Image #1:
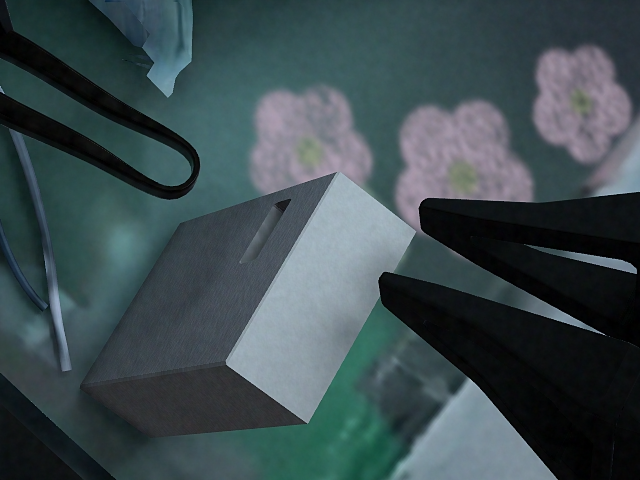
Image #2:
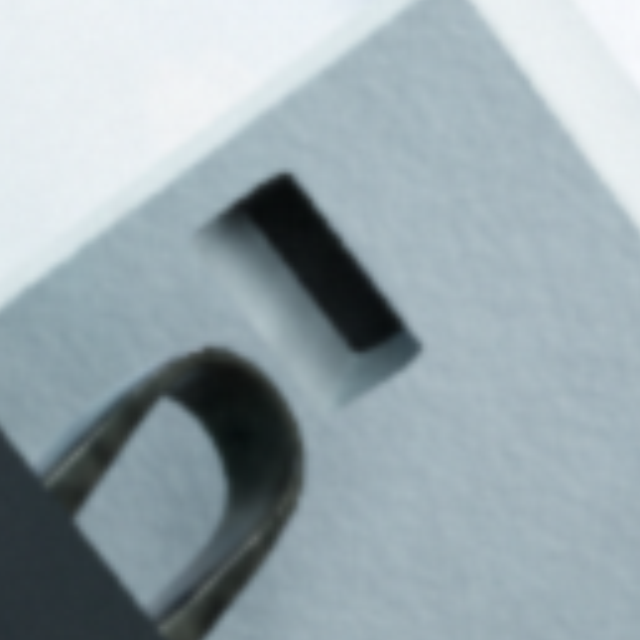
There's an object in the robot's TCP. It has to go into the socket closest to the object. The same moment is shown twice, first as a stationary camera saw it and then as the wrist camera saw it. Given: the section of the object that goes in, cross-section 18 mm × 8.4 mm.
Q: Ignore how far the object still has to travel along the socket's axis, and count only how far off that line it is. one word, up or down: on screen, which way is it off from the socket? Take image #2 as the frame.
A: down

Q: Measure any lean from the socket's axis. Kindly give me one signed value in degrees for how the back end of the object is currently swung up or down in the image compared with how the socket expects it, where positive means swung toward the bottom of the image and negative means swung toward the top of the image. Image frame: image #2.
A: +14°

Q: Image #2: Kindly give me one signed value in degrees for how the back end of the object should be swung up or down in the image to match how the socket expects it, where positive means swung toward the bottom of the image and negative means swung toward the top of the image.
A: -14°

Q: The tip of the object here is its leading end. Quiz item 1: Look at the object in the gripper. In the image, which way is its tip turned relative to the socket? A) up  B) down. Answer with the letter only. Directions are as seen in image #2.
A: A

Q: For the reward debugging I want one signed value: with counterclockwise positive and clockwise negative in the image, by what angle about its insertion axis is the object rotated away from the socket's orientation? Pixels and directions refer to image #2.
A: -2°

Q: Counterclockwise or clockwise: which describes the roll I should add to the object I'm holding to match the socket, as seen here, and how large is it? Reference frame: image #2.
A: Counterclockwise, 2°.

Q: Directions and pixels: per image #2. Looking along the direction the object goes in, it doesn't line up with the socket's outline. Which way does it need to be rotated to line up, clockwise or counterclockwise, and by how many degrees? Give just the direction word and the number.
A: counterclockwise 2

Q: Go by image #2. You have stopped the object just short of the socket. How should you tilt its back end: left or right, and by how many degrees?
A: Right, 13°

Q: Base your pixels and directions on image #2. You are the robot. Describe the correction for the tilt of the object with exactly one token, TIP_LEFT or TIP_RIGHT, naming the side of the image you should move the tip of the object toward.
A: TIP_LEFT
